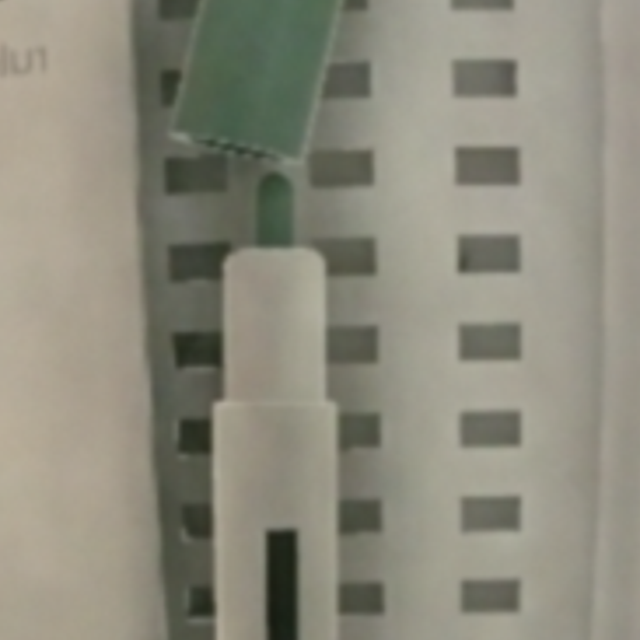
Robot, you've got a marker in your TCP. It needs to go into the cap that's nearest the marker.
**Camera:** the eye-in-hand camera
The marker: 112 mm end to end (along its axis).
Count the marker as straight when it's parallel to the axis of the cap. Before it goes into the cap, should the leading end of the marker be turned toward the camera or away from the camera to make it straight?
toward

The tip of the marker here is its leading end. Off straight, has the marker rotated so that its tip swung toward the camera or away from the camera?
Away from the camera

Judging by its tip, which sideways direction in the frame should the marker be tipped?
Right

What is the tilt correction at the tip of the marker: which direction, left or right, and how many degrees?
Right, 13°

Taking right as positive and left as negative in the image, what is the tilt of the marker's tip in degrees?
-13°

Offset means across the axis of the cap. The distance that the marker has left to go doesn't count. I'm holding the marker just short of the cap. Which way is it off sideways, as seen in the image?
Right.
